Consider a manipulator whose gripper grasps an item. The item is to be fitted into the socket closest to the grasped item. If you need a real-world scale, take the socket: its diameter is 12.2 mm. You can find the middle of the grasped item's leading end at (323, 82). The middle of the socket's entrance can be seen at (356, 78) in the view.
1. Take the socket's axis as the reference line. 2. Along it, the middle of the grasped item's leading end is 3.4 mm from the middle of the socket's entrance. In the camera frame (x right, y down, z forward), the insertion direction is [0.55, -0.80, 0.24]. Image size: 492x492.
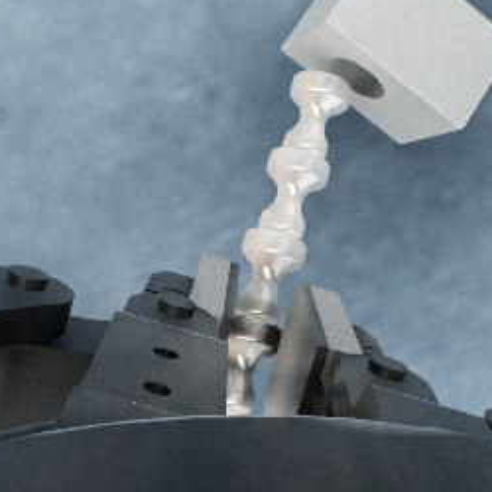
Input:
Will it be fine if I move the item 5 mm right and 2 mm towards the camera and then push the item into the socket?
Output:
No. Tilt the item's tail end 16° left and 3° away from the camera, pivoting on its leading end. Then make that move, and slide it straight in.
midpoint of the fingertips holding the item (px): (251, 339)
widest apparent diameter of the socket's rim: 64 px
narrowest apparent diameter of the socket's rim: 25 px
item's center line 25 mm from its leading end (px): (288, 202)
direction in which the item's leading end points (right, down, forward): [0.29, -0.91, 0.29]
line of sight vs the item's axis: 67°
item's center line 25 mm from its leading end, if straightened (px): (253, 186)
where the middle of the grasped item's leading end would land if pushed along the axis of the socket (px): (333, 68)
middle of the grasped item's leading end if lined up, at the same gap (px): (347, 92)
